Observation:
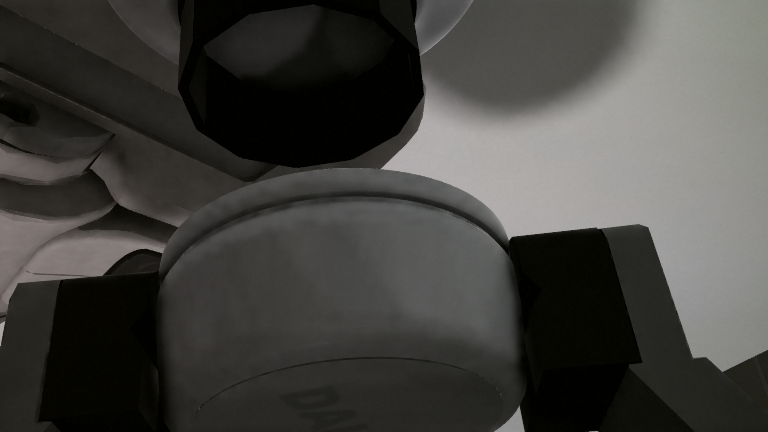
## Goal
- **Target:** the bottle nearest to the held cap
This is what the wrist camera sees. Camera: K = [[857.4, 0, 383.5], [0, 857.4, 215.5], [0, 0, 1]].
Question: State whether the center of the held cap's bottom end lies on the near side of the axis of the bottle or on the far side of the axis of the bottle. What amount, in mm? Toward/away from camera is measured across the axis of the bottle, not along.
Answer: Near side, 4 mm
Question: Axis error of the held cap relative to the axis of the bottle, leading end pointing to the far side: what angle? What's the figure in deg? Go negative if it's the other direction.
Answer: -0.5
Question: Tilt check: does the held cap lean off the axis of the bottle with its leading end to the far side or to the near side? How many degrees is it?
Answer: Near side, 0.5 degrees
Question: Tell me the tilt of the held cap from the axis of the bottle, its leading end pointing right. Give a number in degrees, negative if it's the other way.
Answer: 0.2
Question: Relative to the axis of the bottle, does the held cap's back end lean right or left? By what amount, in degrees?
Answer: Left, 0.2 degrees
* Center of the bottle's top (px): (304, 92)
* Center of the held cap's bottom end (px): (337, 270)
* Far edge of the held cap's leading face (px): (341, 346)
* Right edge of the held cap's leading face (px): (507, 258)
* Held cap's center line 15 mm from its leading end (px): (346, 391)
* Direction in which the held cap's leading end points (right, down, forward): [-0.09, -0.82, 0.56]
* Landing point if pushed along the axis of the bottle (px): (321, 73)
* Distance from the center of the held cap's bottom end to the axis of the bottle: 4 mm
